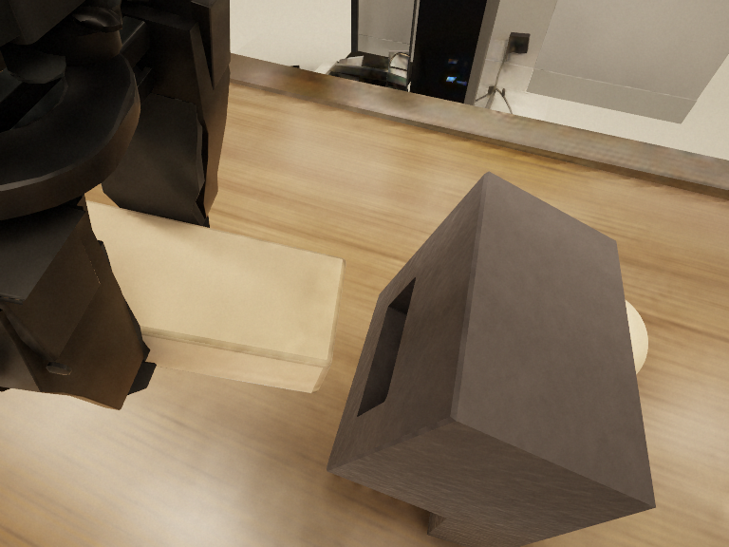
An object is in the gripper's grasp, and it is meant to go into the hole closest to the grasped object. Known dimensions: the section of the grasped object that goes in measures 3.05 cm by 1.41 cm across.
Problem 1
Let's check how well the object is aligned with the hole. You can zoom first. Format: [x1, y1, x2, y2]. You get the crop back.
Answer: [150, 127, 570, 547]
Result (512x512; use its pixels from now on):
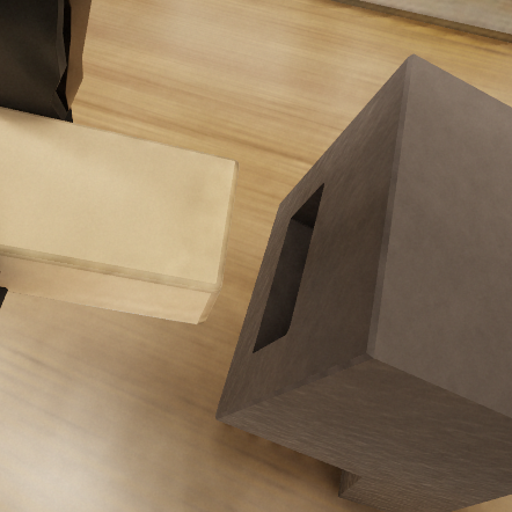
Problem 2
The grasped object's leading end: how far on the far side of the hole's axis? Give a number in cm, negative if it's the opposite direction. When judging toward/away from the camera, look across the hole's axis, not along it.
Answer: -0.27
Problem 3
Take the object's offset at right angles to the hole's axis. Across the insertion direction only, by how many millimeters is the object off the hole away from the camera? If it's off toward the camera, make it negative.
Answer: -2.7 mm
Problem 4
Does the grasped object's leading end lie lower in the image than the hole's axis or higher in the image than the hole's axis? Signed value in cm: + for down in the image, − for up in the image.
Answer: 0.04
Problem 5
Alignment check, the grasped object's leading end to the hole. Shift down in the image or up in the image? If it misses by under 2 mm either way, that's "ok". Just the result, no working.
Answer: ok
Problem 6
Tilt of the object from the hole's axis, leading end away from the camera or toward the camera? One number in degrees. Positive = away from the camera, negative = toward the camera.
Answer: -1
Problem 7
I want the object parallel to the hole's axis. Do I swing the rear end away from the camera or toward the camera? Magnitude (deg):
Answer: toward, 1°
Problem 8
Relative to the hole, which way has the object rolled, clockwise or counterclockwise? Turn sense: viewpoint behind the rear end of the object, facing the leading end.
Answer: counterclockwise
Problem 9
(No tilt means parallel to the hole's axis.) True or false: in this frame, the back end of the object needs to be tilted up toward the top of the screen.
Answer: True
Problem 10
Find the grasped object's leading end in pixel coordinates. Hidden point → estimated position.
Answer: [227, 239]
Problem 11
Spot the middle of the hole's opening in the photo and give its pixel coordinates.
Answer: [289, 265]
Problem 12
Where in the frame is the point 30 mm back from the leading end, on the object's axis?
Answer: [67, 206]
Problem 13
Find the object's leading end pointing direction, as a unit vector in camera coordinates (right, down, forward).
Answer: [0.96, 0.22, 0.15]
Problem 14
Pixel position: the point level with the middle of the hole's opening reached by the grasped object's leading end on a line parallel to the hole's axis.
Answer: [292, 268]
